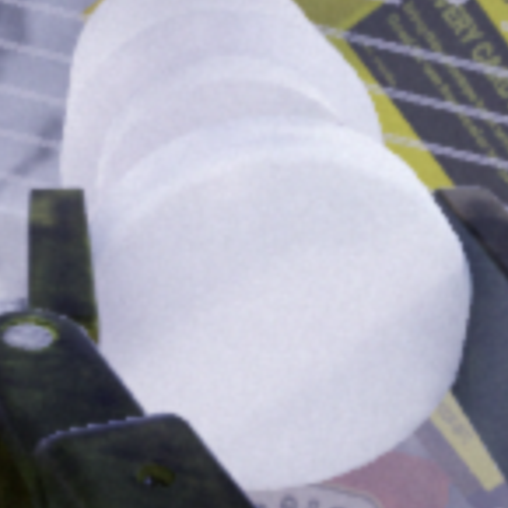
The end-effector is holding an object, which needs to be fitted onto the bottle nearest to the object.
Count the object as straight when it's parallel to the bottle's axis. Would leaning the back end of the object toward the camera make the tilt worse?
No
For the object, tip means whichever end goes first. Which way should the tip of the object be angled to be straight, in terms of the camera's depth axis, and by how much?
Away from the camera, 9.9°
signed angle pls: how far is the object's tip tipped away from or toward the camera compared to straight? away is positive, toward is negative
-9.9°
